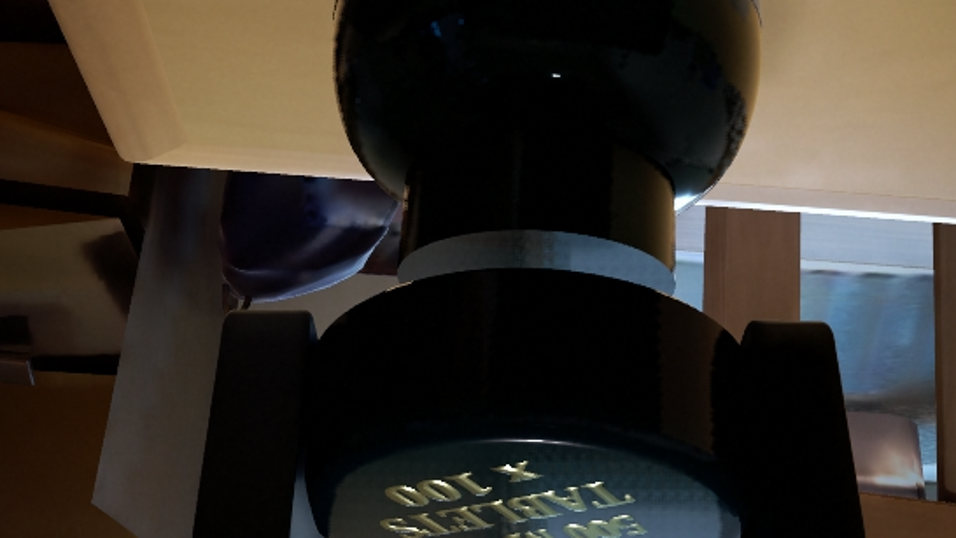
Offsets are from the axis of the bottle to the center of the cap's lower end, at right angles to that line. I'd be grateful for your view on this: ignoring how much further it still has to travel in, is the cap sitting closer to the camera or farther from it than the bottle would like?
closer
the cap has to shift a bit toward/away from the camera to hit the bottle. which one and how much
away, 17.2 mm
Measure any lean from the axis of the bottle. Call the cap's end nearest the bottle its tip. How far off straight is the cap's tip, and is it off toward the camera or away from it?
10.4°, away from the camera
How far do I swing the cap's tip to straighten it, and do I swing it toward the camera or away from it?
10.4°, toward the camera
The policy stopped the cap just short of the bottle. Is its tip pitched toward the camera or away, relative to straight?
Its tip is pitched away from the camera.
